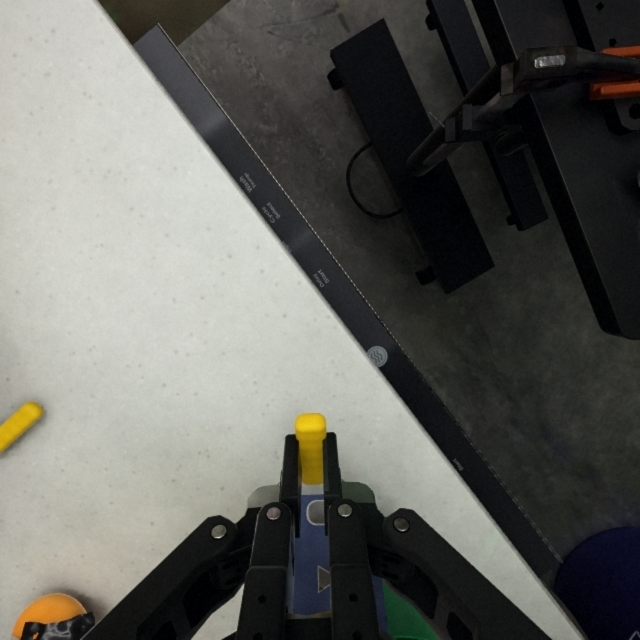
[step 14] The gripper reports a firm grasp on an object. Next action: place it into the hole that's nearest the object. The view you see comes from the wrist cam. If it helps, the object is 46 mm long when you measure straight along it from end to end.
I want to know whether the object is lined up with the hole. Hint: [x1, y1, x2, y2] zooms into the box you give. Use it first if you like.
[250, 400, 440, 590]
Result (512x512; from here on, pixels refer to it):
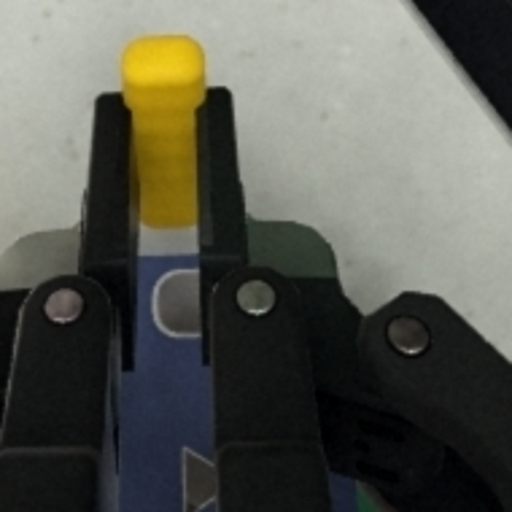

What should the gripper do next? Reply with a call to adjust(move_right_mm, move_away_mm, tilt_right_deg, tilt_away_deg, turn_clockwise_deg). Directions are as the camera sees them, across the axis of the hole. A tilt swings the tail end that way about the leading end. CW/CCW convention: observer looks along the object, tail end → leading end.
adjust(4.6, 4.0, 0, -2, 0)

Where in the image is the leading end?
[171, 212]

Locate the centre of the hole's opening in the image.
[197, 302]

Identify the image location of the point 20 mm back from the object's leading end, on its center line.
[167, 146]

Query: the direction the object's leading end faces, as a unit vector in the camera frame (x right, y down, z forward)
[0.02, 0.81, 0.58]

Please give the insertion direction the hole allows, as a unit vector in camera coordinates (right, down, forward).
[0.01, 0.79, 0.61]

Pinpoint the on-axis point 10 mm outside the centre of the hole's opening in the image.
[196, 278]

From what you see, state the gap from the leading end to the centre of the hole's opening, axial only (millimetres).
43

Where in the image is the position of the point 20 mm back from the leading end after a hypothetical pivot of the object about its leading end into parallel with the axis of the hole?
[168, 150]
